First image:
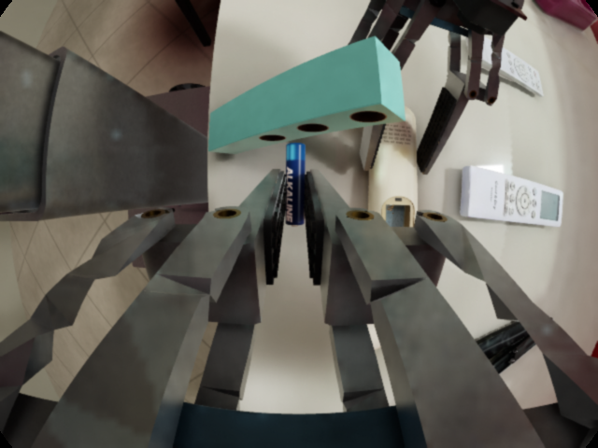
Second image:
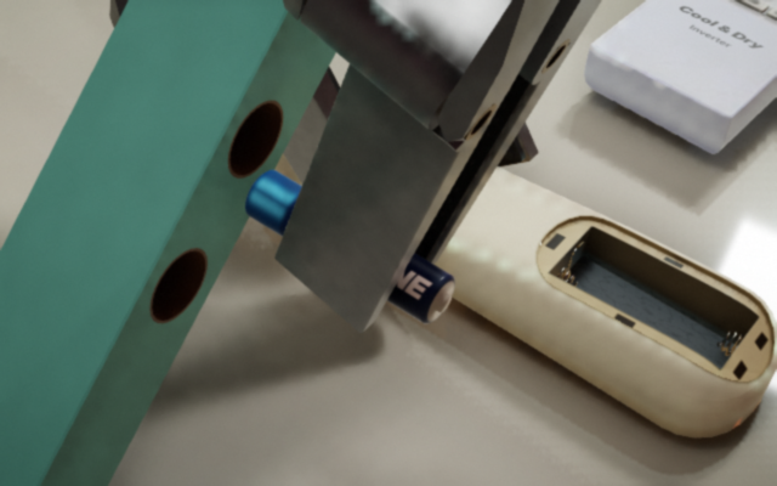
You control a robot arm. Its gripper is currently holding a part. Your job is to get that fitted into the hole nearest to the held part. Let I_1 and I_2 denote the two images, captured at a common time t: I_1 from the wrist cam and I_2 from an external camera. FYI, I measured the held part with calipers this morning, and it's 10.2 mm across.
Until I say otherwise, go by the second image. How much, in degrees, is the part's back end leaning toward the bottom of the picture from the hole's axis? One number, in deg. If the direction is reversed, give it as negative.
1

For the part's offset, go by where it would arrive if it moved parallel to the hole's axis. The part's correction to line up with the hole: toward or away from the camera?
Away

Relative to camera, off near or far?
Near

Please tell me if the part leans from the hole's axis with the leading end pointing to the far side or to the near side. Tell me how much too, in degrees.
0°
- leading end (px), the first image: (295, 144)
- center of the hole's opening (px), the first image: (312, 128)
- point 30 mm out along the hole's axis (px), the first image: (312, 183)
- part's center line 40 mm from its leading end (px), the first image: (294, 218)
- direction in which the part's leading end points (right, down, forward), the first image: [0.01, -0.99, -0.12]
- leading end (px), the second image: (260, 191)
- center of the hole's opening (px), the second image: (256, 139)
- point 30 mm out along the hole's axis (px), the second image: (377, 207)
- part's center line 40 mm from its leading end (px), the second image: (426, 292)
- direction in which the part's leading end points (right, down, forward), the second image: [-0.80, -0.48, 0.36]
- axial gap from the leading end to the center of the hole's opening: 8.4 mm
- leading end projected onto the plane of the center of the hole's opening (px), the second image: (226, 172)
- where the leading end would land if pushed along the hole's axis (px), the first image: (296, 129)

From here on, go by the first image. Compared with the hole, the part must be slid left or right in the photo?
Right

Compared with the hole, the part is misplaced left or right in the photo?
Left

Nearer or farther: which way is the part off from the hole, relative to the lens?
Farther
